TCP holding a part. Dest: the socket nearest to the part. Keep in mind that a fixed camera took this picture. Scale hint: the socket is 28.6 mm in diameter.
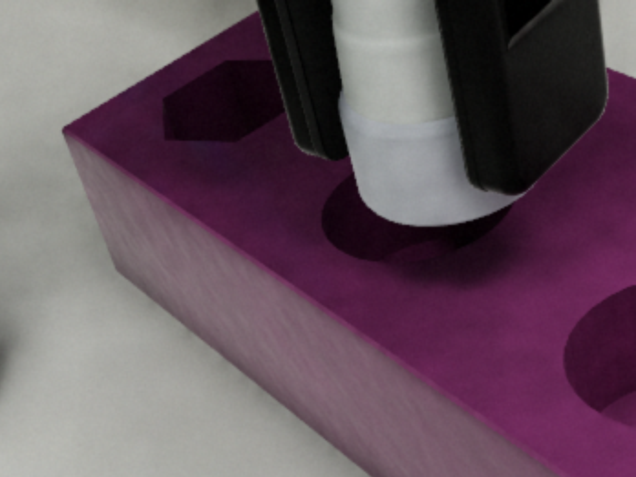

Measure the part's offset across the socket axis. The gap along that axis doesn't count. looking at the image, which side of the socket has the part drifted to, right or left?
right

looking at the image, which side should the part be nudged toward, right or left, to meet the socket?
left

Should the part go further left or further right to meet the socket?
left

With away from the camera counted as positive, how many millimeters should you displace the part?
14.4 mm

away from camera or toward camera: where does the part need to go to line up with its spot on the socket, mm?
away from camera, 14.4 mm

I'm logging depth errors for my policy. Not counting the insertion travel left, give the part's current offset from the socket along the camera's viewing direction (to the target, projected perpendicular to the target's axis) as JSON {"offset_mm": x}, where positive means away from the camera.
{"offset_mm": -14.4}
